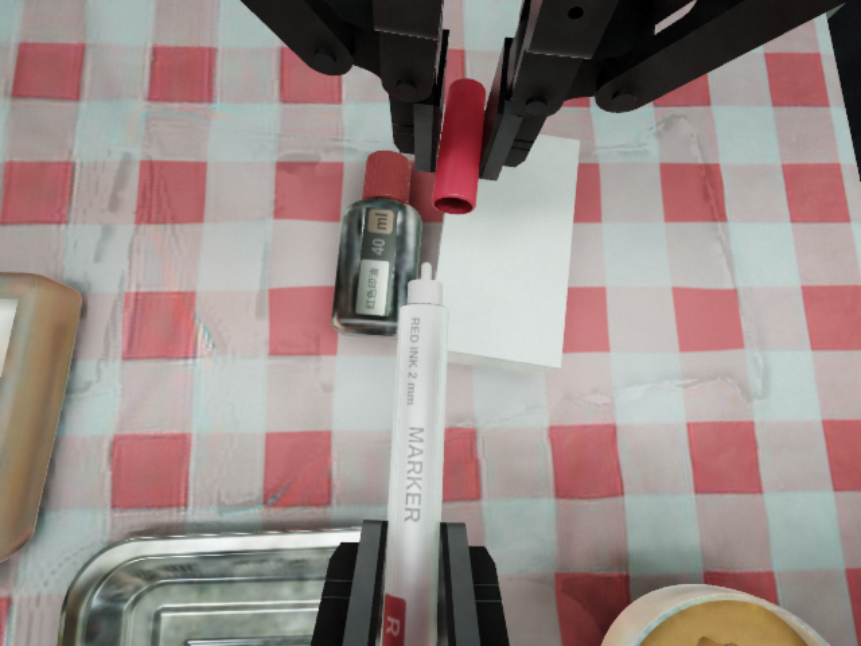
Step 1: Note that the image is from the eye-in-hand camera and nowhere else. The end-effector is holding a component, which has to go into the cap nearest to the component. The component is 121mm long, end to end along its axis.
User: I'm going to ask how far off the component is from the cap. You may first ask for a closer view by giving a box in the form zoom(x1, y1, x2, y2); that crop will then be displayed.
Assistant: zoom(260, 150, 550, 440)
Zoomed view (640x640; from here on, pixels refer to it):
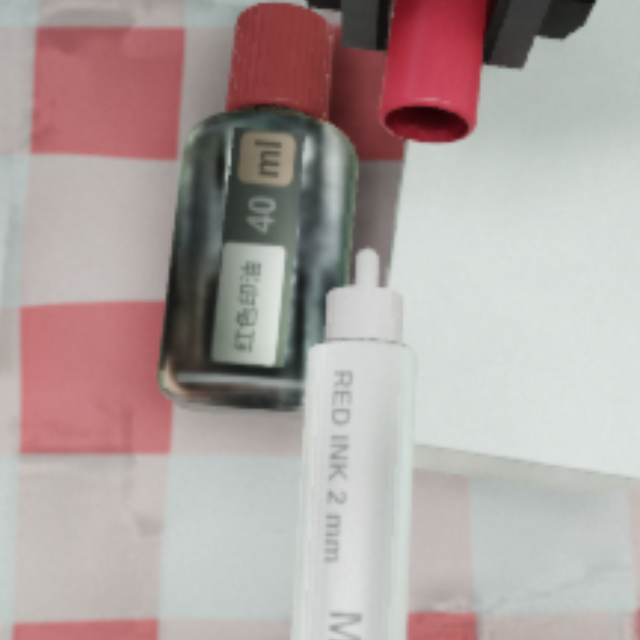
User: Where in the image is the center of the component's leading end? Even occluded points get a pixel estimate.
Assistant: [368, 248]
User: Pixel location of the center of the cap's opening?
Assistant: [426, 125]
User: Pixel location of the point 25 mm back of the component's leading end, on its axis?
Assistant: [359, 427]
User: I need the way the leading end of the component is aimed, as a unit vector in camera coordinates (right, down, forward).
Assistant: [0.05, -0.98, 0.19]
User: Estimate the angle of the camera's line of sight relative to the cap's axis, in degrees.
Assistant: 66
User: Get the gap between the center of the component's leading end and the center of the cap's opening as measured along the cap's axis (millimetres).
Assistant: 19
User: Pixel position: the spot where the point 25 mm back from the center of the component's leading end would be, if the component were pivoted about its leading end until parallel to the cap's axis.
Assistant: [345, 427]
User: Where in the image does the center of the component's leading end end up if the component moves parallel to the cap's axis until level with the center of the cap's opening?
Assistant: [384, 119]
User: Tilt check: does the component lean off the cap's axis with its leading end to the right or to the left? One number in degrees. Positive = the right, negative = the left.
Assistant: -4
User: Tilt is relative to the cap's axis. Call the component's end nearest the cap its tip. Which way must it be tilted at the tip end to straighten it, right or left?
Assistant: right
